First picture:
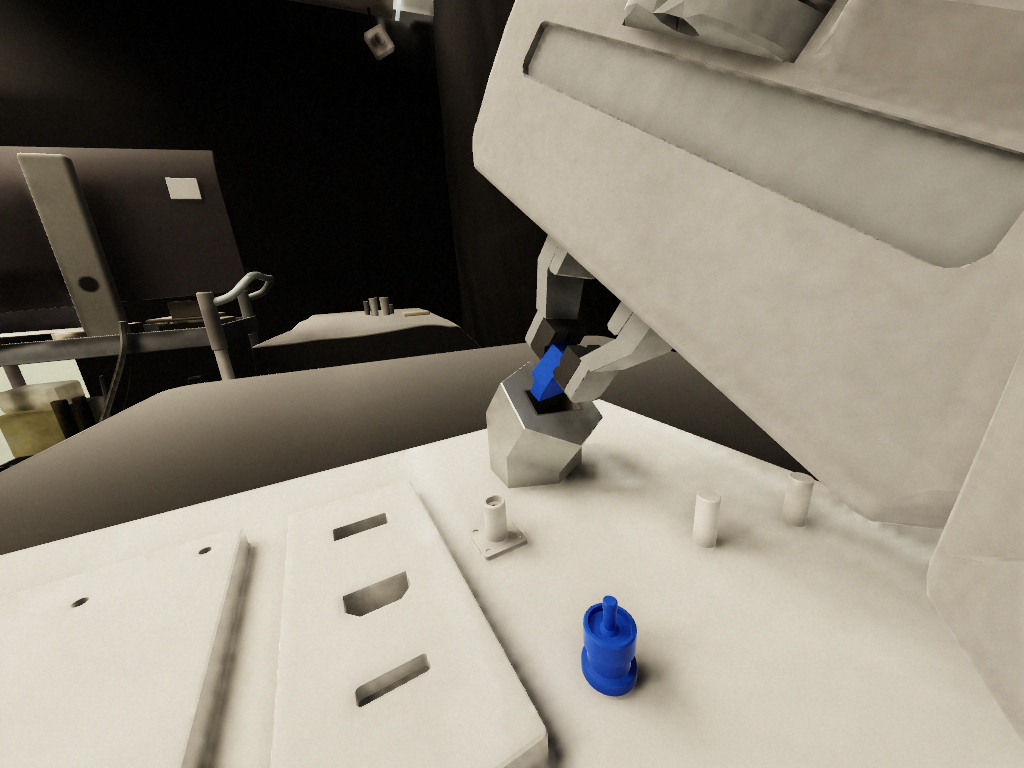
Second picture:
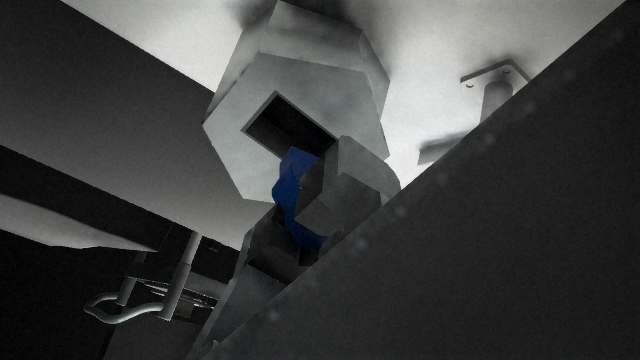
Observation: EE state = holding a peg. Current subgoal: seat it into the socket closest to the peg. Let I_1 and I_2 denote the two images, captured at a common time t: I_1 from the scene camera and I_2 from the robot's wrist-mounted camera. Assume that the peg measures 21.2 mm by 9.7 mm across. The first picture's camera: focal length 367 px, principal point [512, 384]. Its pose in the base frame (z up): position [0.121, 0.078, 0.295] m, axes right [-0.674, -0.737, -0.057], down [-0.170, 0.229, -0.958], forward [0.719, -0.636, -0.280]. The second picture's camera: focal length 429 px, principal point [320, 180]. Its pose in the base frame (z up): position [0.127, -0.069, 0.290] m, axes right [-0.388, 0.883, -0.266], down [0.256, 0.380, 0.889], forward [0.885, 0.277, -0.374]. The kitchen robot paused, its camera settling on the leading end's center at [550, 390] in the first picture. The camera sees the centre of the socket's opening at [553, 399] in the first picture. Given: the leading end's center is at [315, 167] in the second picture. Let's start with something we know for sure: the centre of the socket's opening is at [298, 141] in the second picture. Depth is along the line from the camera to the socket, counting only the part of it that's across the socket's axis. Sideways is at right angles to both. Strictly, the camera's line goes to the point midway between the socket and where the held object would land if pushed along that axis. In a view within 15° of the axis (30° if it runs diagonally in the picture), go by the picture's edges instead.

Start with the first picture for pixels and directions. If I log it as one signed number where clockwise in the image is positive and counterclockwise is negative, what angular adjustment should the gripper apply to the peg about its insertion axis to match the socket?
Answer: 10°
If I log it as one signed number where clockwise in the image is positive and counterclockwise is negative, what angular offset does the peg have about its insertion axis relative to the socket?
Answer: -10°
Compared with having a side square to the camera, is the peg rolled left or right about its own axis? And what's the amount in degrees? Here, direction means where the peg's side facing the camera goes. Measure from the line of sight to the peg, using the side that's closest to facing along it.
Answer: 35° left
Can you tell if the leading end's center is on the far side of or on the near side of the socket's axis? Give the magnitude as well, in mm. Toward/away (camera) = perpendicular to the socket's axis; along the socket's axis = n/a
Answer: 5.0 mm to the near side
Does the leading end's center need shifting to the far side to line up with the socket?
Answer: yes
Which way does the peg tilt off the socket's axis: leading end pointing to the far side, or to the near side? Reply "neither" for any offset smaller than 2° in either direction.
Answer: far side
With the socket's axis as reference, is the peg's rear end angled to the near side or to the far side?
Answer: near side
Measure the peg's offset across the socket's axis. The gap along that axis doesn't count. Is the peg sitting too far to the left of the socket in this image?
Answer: Yes
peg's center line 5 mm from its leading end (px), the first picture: [553, 382]
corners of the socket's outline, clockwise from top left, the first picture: [524, 390], [567, 386], [581, 408], [538, 414]
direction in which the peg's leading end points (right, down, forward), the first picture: [-0.23, 0.70, 0.68]
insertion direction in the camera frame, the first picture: [-0.35, 0.67, 0.65]
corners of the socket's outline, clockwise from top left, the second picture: [277, 94], [349, 150], [316, 182], [244, 131]
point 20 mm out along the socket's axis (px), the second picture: [295, 182]
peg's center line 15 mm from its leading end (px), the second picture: [319, 207]
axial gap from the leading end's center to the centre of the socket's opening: 7.6 mm
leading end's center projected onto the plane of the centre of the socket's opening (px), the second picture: [315, 153]
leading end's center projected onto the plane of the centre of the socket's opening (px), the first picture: [543, 401]
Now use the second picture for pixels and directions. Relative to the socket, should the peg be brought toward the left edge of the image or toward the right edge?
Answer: It should be brought toward the left edge.
